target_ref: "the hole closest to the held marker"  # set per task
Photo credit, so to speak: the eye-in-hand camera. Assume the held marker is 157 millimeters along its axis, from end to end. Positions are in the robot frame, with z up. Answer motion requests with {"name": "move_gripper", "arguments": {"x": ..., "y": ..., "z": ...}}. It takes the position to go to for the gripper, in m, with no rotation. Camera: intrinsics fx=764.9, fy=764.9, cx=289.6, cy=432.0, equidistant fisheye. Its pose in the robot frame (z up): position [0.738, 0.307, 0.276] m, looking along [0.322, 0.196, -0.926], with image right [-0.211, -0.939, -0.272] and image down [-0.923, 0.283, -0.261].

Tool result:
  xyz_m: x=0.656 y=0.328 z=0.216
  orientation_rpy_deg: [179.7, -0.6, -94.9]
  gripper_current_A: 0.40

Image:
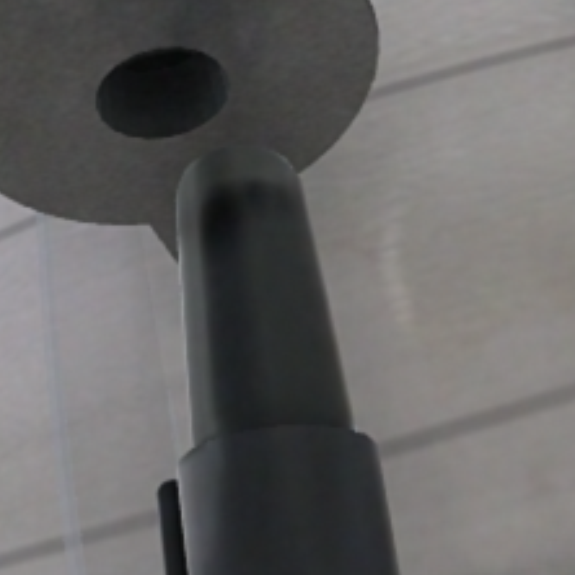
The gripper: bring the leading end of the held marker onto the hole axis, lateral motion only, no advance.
{"name": "move_gripper", "arguments": {"x": 0.656, "y": 0.333, "z": 0.221}}
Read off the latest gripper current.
0.40 A
